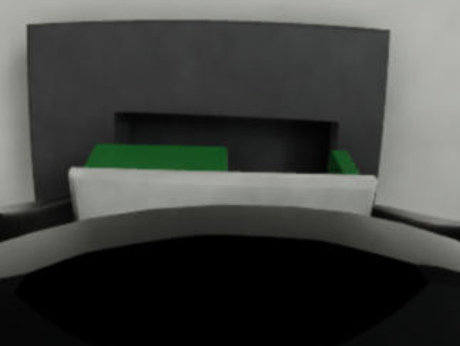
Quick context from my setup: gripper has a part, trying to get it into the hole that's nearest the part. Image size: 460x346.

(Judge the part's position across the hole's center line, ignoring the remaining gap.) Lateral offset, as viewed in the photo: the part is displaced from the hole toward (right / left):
Right
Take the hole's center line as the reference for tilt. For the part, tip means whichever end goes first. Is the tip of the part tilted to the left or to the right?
The tip is tilted to the left.
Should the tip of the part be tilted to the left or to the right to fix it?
The tip should be tilted to the right.
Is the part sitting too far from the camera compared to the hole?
Yes
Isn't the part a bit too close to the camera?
No
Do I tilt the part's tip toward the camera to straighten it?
No.
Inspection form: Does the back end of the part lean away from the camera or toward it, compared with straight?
The back end leans 9° away from the camera.
